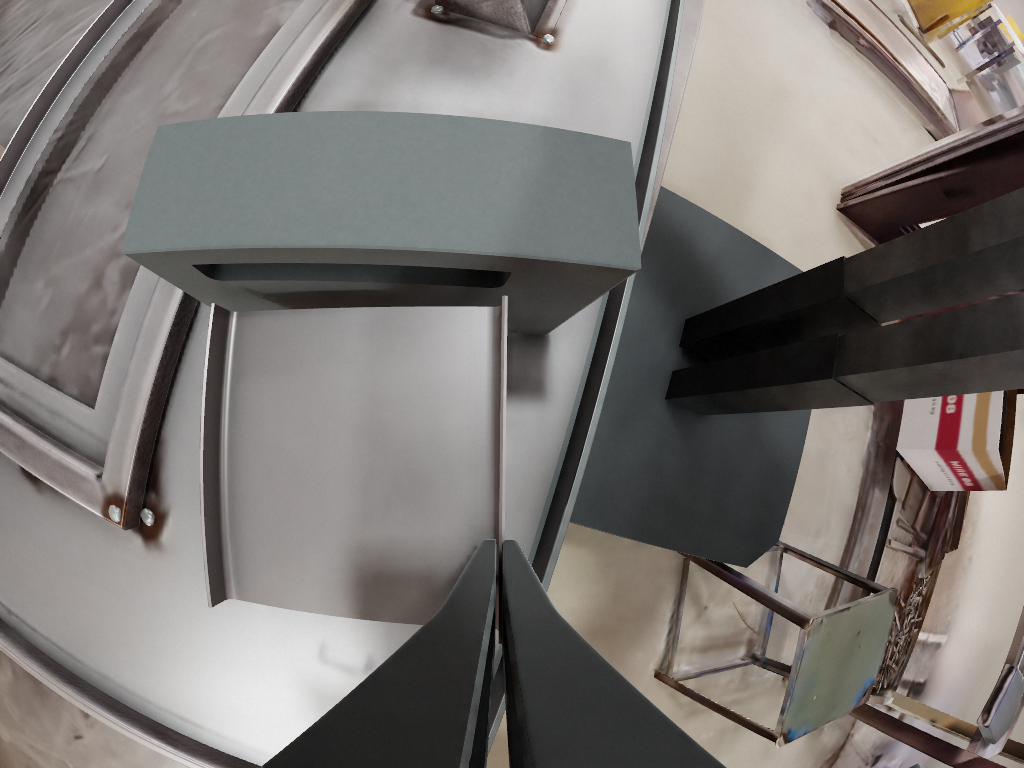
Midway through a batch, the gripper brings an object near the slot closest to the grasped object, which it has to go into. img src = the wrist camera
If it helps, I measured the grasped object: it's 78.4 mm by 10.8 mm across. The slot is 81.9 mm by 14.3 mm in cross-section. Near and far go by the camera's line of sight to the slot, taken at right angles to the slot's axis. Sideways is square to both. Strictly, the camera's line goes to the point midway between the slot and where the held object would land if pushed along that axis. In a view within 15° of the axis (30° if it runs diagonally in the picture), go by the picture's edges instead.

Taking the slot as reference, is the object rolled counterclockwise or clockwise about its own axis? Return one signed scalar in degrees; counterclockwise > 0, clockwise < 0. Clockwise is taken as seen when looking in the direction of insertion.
10
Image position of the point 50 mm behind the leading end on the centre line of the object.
[341, 507]
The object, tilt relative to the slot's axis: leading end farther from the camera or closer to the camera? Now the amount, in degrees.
farther, 1 deg
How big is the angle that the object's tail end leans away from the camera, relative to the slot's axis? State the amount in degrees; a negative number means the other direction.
-1
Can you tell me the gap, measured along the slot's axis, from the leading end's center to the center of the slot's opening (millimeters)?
7.6 mm
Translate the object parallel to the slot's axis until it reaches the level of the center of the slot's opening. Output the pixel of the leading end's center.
[352, 274]
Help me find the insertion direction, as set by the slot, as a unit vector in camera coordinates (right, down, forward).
[0.02, -1.00, 0.09]
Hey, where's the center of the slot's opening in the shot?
[346, 273]
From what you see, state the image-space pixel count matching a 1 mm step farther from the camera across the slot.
1.2
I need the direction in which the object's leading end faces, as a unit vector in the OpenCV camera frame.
[0.01, -0.99, 0.11]
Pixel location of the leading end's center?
[349, 303]
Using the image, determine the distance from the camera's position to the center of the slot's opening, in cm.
12.0 cm
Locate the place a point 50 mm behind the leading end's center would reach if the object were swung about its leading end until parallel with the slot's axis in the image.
[342, 506]
